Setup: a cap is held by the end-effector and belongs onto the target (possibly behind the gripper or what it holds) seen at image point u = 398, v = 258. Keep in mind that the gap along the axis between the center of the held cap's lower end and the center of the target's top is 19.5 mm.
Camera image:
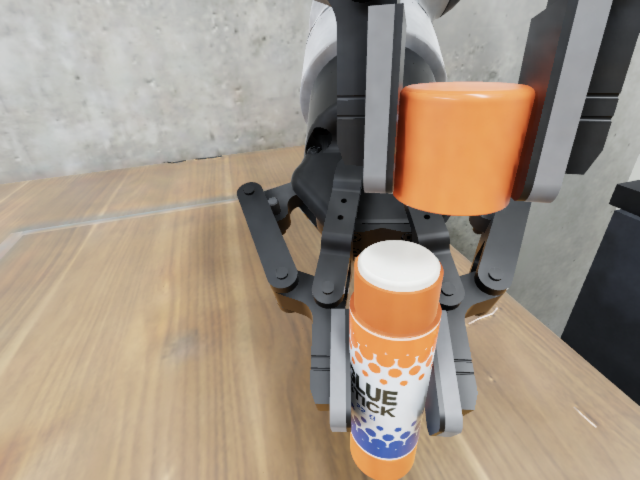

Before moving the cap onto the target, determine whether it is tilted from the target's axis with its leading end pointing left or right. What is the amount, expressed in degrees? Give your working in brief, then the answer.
Leading end at (448, 193)
20 mm back along its center line: (461, 108)
If it were straight, that would be at (460, 109)
The difference has a component of 1.1 px right
At about 4.84 px/mm, that's 1.1 / 4.84 = 0.2 mm
Its tail end leans asin(0.2 / 20) = 1° that way, so its leading end points left
Answer: 1° left

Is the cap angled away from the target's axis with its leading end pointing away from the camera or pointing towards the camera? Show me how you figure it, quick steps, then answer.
Leading end at (448, 193)
20 mm back along its center line: (461, 108)
If it were straight, that would be at (460, 109)
The difference has a component of 0.9 px away from the camera
At about 0.89 px/mm, that's 0.9 / 0.89 = 1.0 mm
Its tail end leans asin(1.0 / 20) = 3° that way, so its leading end points towards the camera
Answer: towards

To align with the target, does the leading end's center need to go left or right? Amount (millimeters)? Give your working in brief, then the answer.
Leading end at (448, 193), target at (398, 258)
Gap along the axis ≈ 19.5 mm
Pushed straight on, it lands at (438, 259)
Its miss has a component of 40.1 px right
Scale that way ≈ 3.72 px/mm
Offset = 40.1 / 3.72 = 10.8 mm
Answer: 10.8 mm left
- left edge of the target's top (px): (358, 253)
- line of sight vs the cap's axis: 70°
